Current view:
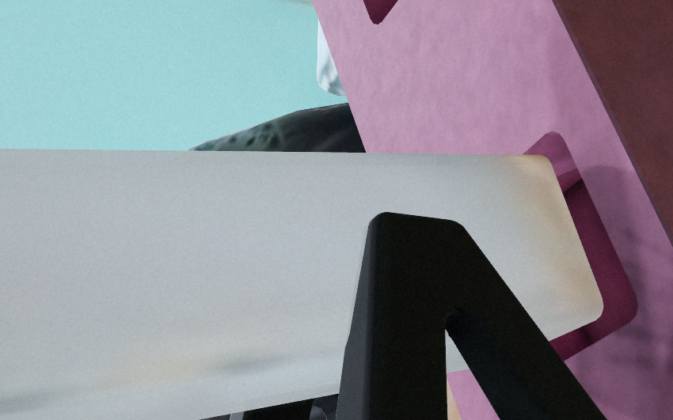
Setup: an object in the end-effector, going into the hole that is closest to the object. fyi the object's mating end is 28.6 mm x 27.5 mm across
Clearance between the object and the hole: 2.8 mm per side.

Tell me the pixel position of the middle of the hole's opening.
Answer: (534, 261)

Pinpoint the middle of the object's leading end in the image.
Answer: (519, 262)

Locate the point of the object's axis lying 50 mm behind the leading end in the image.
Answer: (250, 281)

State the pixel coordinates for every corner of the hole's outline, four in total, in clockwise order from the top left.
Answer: (448, 222), (555, 119), (643, 312), (515, 395)

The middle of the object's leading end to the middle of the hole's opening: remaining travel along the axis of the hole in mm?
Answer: 3.7 mm

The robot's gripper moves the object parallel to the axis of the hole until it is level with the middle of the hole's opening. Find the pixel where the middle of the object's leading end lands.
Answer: (535, 260)

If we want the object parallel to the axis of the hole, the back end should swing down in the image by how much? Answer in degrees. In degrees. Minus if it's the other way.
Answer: 1

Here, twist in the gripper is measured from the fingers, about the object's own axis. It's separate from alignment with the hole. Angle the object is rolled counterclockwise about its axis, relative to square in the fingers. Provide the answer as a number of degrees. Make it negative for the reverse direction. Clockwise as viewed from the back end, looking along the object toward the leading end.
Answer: -1

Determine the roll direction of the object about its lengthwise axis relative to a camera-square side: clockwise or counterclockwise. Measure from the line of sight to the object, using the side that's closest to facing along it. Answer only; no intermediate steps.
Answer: Counterclockwise

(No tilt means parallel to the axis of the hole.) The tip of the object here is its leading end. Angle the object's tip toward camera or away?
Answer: toward

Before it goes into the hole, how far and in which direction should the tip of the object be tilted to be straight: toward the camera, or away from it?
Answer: 5° toward the camera

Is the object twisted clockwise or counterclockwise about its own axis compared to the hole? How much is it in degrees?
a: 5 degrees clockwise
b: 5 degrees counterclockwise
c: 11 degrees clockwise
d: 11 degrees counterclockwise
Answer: a

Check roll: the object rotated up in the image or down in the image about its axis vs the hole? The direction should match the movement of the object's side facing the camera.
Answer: Down

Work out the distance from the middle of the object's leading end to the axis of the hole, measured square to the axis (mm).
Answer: 0.4 mm
